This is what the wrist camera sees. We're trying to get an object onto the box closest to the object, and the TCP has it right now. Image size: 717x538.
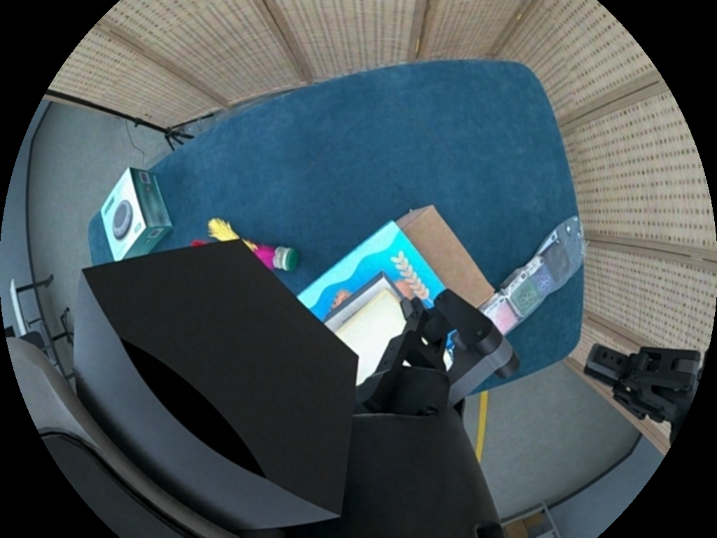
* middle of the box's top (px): (393, 351)
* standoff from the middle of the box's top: 2 mm
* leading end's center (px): (385, 347)
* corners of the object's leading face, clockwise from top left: (322, 343), (385, 286), (445, 347), (383, 395)

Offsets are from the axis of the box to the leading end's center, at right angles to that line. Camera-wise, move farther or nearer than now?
Farther

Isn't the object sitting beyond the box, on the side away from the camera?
No

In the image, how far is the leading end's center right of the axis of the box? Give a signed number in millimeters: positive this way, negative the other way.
-6

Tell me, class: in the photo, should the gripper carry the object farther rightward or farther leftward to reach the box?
It should carry it farther rightward.

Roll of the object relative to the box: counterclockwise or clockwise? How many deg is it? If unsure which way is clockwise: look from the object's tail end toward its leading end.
counterclockwise, 5 degrees

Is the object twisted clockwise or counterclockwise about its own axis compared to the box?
counterclockwise
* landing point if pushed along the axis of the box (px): (385, 346)
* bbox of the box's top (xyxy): [318, 276, 459, 408]
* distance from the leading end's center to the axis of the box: 9 mm
